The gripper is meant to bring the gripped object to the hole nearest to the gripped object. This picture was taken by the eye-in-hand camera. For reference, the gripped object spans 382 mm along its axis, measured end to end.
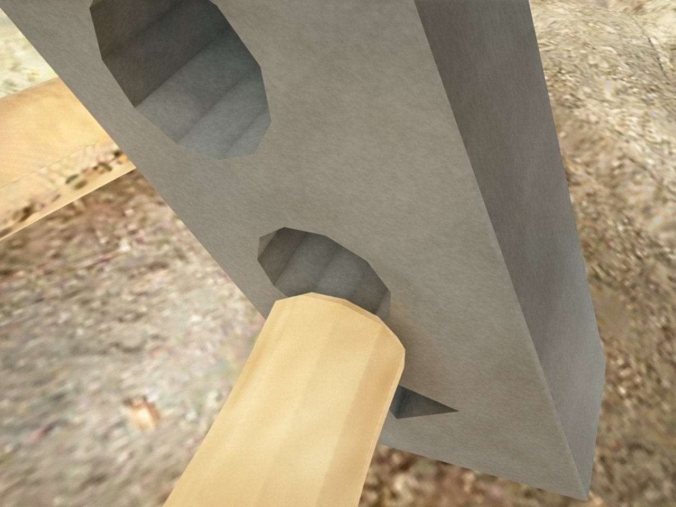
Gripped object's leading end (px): [341, 327]
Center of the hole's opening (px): [322, 281]
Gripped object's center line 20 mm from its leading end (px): [307, 408]
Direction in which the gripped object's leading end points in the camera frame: [0.36, -0.77, 0.53]
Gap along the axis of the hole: 6 mm
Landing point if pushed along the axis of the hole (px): [352, 307]

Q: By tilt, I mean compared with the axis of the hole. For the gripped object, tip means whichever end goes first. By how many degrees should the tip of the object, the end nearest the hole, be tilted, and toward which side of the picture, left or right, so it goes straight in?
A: 4.0° to the right

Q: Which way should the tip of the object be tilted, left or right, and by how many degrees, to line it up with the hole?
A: Right, 4.0 degrees

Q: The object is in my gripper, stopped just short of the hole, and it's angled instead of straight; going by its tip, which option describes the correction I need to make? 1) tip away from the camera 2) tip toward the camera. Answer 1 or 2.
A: 1

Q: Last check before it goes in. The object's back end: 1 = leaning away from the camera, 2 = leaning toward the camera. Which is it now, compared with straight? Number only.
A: 1

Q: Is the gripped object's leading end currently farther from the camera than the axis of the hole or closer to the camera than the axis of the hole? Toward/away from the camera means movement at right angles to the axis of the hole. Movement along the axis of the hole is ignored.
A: Farther

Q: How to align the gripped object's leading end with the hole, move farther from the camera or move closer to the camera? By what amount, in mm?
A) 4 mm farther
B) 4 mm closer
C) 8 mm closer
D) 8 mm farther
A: B
